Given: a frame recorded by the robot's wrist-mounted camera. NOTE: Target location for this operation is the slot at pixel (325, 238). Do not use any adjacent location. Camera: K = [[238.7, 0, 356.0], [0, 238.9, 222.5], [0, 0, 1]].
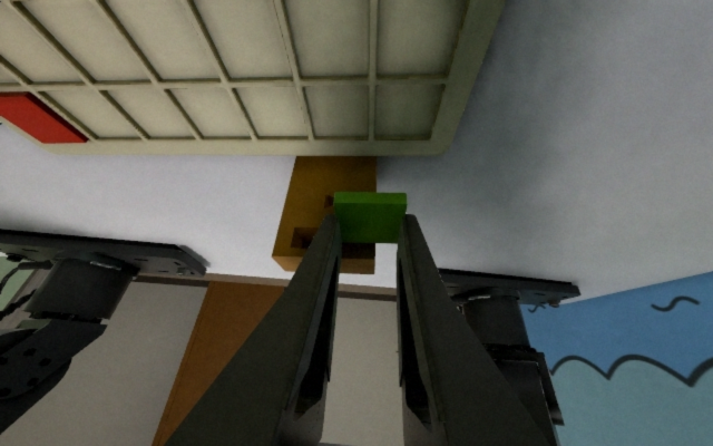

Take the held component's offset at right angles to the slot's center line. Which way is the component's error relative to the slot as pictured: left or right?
Right

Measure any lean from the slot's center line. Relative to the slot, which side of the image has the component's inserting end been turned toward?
Left

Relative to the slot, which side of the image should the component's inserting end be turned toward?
Right

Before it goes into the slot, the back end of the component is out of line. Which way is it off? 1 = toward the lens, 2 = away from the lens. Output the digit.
2

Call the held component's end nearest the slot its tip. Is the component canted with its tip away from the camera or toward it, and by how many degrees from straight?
Tip toward the camera, 7°

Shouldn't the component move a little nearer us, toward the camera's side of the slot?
No
